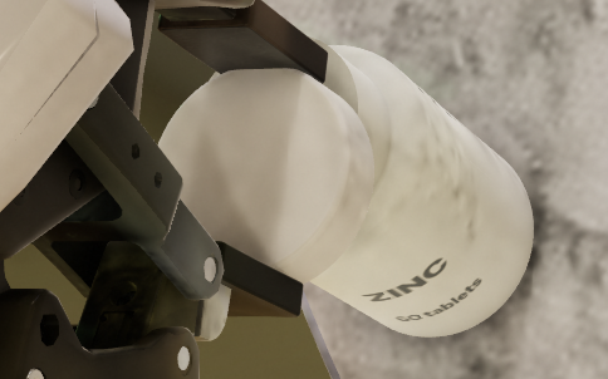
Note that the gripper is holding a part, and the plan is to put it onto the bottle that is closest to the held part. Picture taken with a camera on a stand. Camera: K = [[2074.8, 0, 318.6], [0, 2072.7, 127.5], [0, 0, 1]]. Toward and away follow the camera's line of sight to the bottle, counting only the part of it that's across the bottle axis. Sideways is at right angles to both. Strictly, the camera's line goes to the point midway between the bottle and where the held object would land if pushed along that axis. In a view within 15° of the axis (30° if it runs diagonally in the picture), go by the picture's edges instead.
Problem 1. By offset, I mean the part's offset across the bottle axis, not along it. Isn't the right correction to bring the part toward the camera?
No
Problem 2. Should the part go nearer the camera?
No
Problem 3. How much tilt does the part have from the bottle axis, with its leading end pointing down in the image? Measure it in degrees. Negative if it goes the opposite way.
0
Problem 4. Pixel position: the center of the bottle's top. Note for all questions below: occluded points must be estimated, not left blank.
(272, 121)
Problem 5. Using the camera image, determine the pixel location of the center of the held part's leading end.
(274, 186)
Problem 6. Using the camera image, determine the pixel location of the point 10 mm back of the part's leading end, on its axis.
(251, 172)
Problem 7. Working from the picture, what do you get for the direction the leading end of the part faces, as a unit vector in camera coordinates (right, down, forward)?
[0.44, 0.31, 0.84]
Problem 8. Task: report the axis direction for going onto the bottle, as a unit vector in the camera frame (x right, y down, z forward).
[0.44, 0.32, 0.84]
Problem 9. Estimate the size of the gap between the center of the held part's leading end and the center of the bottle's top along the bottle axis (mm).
5
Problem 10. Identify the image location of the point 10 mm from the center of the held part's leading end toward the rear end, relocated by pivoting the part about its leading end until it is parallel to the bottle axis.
(252, 172)
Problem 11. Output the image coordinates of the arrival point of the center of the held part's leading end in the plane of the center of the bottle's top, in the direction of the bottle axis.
(283, 192)
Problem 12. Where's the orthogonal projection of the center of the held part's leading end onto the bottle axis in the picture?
(263, 114)
